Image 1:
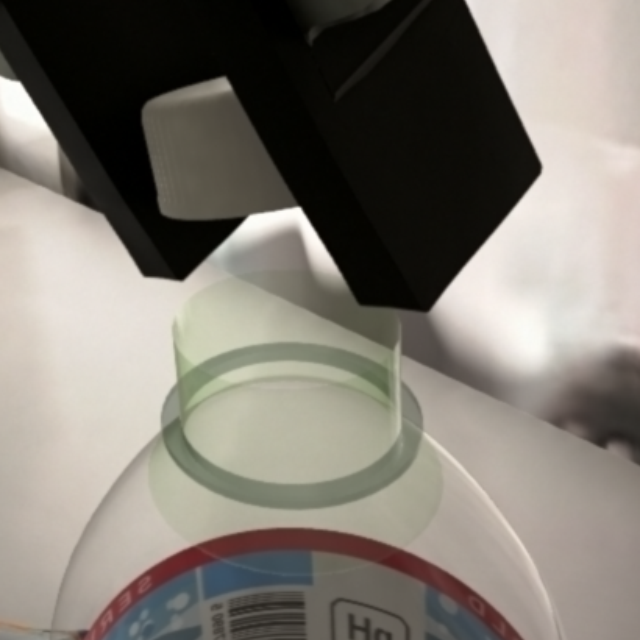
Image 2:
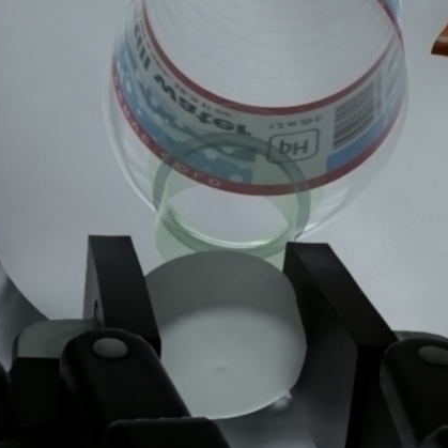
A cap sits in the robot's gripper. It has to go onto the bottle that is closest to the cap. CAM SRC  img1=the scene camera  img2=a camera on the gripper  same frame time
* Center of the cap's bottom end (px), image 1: (292, 181)
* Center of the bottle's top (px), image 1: (288, 409)
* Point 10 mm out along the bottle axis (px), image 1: (285, 331)
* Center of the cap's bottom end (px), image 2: (209, 312)
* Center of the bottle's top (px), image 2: (229, 202)
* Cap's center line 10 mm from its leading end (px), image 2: (218, 361)
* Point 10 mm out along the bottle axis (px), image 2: (222, 236)
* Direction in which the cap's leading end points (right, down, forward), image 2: [-0.02, -0.60, 0.80]
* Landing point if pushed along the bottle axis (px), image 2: (229, 211)
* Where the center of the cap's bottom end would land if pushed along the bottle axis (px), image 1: (300, 400)
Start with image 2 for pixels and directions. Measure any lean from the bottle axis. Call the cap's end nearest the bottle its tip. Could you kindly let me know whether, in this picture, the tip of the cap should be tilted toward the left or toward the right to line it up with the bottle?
The tip should be tilted toward the right.
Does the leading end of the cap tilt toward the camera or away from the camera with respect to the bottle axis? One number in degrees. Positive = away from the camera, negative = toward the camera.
-3
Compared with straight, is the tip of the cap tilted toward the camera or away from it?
The tip is tilted 3° toward the camera.
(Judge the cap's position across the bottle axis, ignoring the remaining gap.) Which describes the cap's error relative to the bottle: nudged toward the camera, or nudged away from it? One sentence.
It's nudged away from the camera.
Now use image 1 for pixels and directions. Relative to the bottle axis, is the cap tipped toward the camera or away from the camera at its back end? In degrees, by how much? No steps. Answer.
Away, 13 degrees
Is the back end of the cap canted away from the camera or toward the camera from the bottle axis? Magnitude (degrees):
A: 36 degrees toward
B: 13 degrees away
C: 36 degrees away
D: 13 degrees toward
B
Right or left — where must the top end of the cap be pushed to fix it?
It must be pushed to the right.
